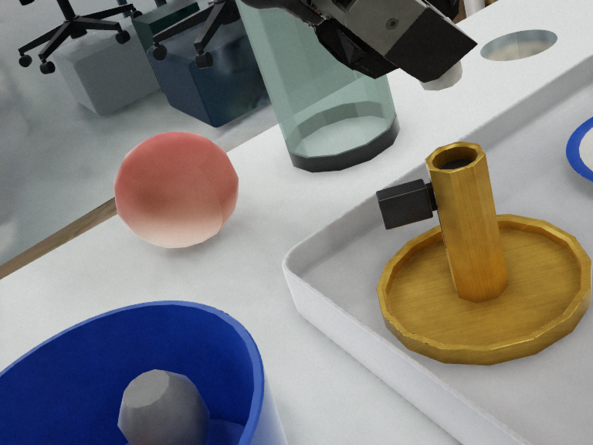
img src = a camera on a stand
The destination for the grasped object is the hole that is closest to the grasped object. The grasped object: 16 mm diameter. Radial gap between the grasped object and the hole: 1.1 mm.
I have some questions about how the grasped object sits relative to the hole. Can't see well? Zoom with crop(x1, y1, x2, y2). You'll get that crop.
crop(380, 60, 530, 210)
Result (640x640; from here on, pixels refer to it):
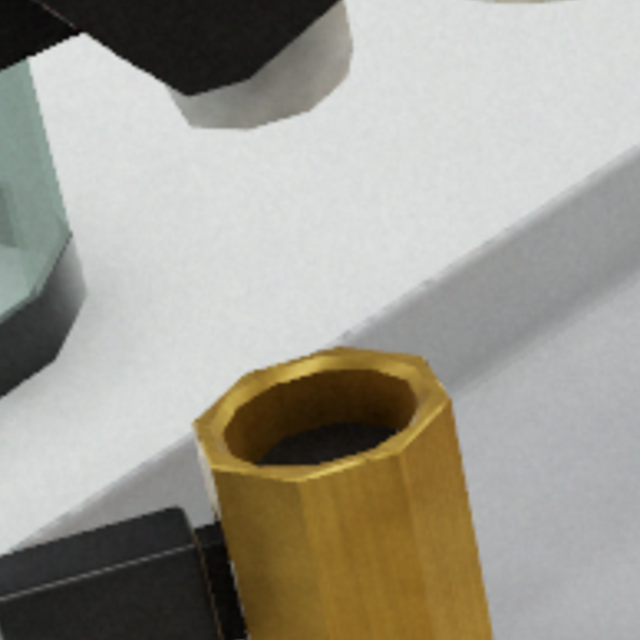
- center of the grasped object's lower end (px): (261, 93)
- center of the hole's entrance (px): (318, 409)
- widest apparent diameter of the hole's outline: 206 px
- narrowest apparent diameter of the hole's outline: 98 px
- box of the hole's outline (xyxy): [218, 358, 421, 463]
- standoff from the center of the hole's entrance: 33.8 mm
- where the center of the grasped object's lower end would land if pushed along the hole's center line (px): (328, 418)
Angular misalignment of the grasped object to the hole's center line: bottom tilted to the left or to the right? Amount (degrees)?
0 deg
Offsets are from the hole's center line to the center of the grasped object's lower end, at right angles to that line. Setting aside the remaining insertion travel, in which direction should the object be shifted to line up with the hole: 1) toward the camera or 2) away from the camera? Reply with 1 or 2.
2
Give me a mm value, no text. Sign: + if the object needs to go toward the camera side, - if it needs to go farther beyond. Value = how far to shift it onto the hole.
-2.1
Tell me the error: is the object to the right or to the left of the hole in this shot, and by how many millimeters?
To the right, 0.7 millimeters
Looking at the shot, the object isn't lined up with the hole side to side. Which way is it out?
Right
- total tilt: 1 deg
